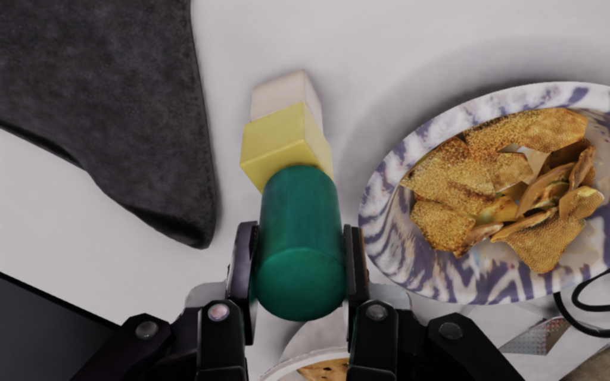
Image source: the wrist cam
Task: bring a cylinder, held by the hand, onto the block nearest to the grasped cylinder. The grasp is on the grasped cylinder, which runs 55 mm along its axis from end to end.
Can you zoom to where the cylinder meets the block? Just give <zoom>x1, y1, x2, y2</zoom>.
<zoom>160, 71, 470, 381</zoom>
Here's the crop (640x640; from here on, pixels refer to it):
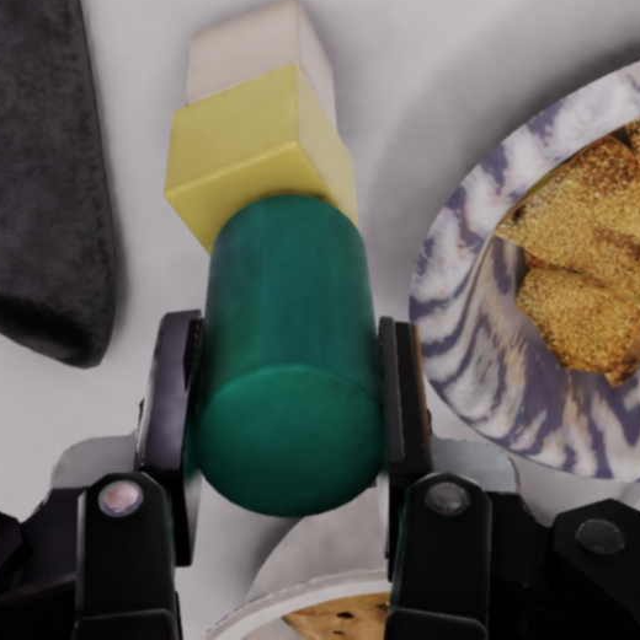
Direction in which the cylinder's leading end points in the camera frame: [0.00, -0.49, 0.87]
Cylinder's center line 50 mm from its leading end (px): x=286, y=419
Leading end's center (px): x=288, y=262
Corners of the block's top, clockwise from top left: x=161, y=193, x=298, y=141, x=361, y=246, x=232, y=290
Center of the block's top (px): x=263, y=220
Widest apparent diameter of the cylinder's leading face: 156 px
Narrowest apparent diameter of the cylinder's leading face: 133 px
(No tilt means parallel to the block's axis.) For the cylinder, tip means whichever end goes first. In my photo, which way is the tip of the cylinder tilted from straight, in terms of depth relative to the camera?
Away from the camera
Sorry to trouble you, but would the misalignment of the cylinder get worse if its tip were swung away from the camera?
Yes
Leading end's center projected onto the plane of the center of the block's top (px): x=289, y=237
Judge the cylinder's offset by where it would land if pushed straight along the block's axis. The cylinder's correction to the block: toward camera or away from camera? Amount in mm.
Toward camera, 4.3 mm.
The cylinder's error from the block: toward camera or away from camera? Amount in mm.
Away from camera, 4.3 mm.
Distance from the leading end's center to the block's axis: 6.8 mm
